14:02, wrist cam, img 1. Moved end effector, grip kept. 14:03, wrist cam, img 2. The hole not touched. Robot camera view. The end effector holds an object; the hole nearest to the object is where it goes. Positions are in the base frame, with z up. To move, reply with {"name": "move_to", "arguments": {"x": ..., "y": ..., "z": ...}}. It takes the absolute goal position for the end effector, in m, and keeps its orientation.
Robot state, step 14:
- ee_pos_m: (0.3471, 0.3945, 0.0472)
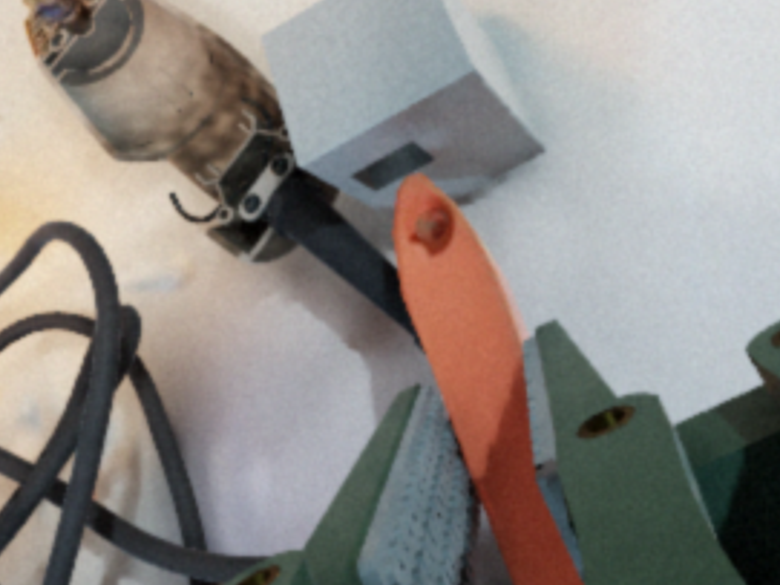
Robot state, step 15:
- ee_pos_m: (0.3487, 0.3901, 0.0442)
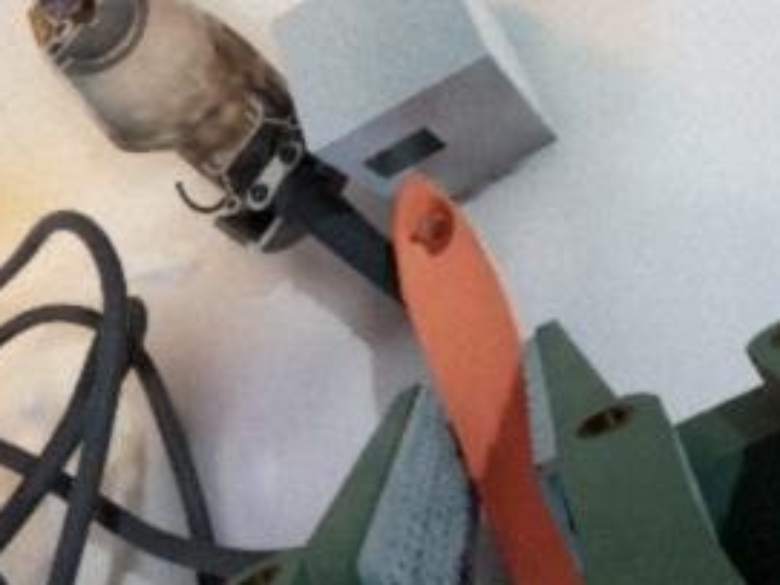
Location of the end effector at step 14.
(0.3471, 0.3945, 0.0472)
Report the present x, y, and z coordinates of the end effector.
(0.3487, 0.3901, 0.0442)
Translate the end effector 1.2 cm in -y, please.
{"name": "move_to", "arguments": {"x": 0.3487, "y": 0.3781, "z": 0.0442}}
